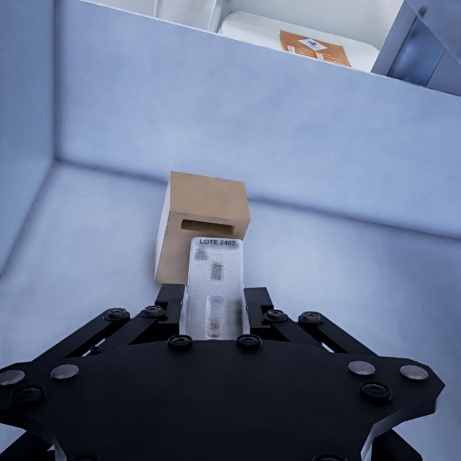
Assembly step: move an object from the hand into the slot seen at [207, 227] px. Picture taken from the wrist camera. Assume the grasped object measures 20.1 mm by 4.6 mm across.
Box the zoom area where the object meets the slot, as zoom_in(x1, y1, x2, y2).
zoom_in(120, 200, 300, 380)
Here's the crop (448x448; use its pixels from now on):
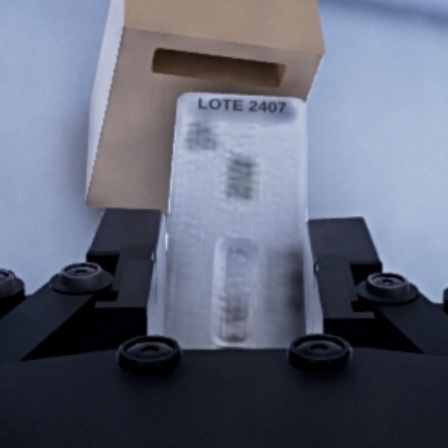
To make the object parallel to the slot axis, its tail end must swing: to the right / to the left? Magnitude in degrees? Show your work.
Leading end at (242, 102)
30 mm back along its center line: (235, 271)
If it were straight, that would be at (255, 253)
The difference has a component of 21.0 px to the left
At about 7.14 px/mm, that's 21.0 / 7.14 = 2.9 mm
Its tail end leans asin(2.9 / 30) = 6° that way, so its leading end points to the right
=> Right, 6°
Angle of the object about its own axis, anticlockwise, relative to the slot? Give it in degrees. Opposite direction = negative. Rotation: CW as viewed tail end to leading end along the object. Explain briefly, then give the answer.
Across its leading end, its midline runs from (178, 98) to (305, 105)
Matched to the slot, that would run from (179, 91) to (303, 112)
So it's rolled about 10° anticlockwise
=> +10
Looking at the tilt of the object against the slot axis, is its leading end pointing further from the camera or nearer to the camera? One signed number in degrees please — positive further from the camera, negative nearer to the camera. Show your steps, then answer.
If it were straight, the object would be seen about 45° from end-on
It's seen about 53° from end-on
Its tail end leans 53 - 45 = 8° further from the camera, so its leading end points nearer to the camera
=> -8
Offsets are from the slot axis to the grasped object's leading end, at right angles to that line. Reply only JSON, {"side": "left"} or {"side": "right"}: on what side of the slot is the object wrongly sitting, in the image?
{"side": "right"}
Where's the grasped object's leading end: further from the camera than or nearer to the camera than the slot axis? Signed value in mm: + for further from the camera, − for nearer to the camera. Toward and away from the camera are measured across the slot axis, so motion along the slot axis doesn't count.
+5.9
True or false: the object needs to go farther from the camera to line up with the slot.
False
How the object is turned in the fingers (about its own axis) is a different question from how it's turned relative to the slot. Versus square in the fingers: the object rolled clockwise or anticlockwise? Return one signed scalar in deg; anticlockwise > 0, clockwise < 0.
-1
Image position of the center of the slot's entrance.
(218, 68)
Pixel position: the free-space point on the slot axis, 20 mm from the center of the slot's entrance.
(225, 164)
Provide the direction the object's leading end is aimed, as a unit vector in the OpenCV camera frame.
[0.01, -0.79, 0.62]
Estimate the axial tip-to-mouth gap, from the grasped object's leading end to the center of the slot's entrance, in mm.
1.8 mm
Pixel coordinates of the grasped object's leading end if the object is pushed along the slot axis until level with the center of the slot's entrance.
(241, 94)
